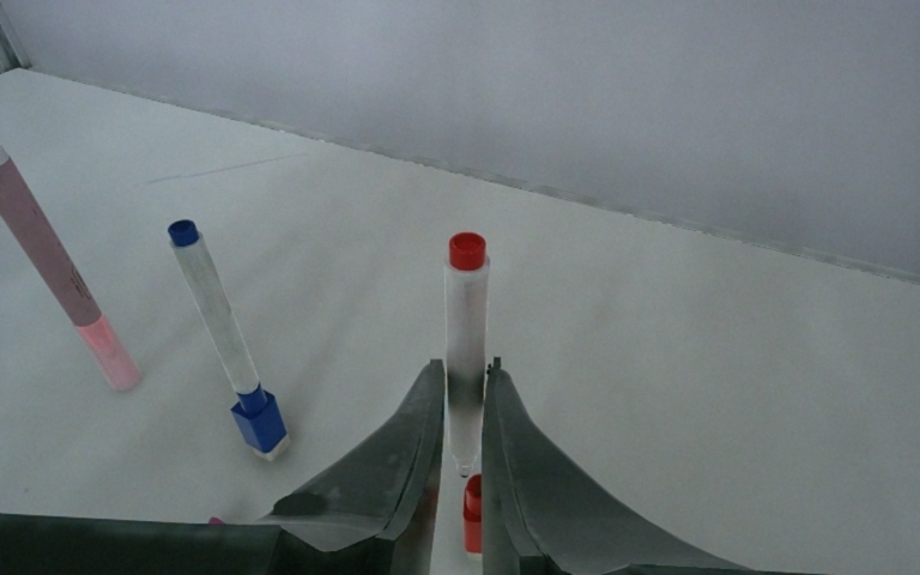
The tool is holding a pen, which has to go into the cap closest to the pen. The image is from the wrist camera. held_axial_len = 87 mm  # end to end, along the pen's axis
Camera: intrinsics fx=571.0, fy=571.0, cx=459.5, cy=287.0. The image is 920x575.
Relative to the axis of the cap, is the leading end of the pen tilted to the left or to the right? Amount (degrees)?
left, 1 deg
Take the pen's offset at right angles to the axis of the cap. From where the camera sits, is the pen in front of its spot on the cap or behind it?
in front
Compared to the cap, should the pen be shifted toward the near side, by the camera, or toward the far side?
Toward the far side, 2.1 mm.
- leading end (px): (464, 475)
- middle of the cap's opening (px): (480, 486)
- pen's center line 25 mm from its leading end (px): (465, 425)
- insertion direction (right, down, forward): [0.02, 0.75, 0.66]
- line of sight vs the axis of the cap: 29 deg
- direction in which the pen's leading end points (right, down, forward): [0.00, 0.75, 0.66]
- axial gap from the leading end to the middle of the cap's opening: 10.1 mm
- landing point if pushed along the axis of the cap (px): (465, 492)
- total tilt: 1 deg
